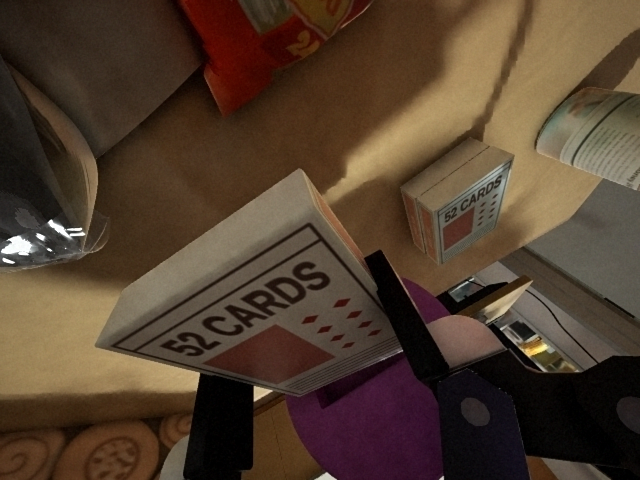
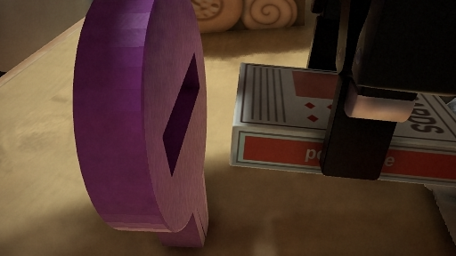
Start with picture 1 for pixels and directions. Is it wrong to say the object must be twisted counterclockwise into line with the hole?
No

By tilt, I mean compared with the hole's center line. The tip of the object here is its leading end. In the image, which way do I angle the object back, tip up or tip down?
Tip up

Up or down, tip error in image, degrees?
Down 4°

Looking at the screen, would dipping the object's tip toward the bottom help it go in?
No

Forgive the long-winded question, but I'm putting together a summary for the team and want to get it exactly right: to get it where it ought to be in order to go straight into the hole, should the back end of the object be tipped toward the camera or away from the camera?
Toward

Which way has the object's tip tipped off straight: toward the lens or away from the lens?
Toward the lens, by 7°.

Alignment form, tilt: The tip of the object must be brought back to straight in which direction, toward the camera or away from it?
The tip must be brought back 7° away from the camera.
